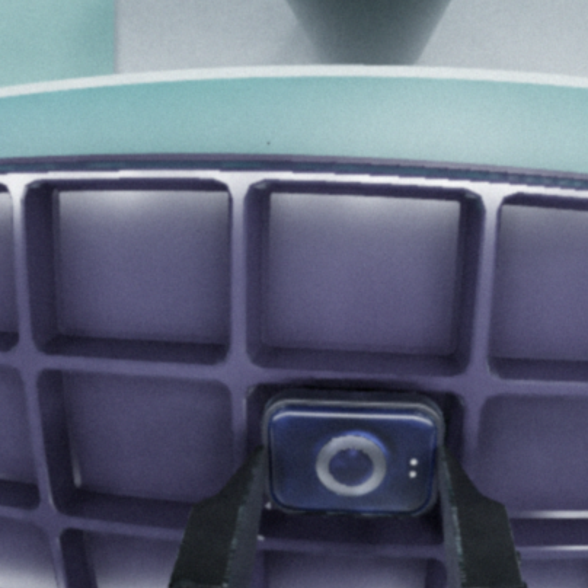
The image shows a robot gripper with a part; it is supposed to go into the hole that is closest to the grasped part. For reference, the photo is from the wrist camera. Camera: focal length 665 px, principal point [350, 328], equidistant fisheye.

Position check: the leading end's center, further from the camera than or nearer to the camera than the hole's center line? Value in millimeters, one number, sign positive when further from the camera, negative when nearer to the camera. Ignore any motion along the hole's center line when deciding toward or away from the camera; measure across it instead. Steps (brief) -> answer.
Leading end at [352, 449], hole at [352, 471]
Gap along the axis ≈ 9.5 mm
Pushed straight in, it lands at [353, 436]
Its miss has a component of 35.3 px nearer to the camera
Scale that way ≈ 2.88 px/mm
Offset = 35.3 / 2.88 = 12.3 mm
Final answer: -12.3
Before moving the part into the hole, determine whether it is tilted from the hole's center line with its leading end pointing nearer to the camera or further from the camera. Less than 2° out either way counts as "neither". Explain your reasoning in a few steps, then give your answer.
If it were straight, the part would be seen about 25° from end-on
It's seen about 29° from end-on
Its rear end leans 29 - 25 = 4° further from the camera, so its leading end points nearer to the camera
Final answer: Nearer
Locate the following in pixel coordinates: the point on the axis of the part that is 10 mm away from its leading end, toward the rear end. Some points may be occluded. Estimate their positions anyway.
[351, 466]
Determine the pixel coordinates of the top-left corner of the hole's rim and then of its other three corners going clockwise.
[244, 381], [468, 392], [450, 548], [247, 538]
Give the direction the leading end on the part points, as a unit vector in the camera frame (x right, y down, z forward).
[0.03, -0.32, 0.95]
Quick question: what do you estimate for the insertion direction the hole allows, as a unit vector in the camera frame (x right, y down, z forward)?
[0.03, -0.26, 0.97]
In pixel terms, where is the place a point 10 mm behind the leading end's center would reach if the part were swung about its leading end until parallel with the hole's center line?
[351, 464]
